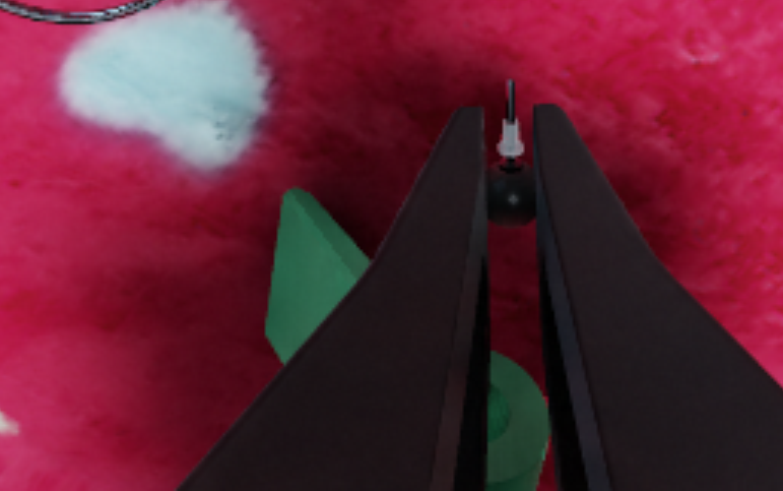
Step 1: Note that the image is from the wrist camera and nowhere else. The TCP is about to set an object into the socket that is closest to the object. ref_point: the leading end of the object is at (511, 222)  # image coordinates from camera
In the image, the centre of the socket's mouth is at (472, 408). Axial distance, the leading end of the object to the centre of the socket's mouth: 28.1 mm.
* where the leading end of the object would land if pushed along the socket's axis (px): (468, 406)
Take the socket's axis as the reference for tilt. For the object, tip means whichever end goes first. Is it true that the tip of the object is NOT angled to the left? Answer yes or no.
yes
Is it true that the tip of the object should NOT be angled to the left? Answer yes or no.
no
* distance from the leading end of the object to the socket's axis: 0.5 mm
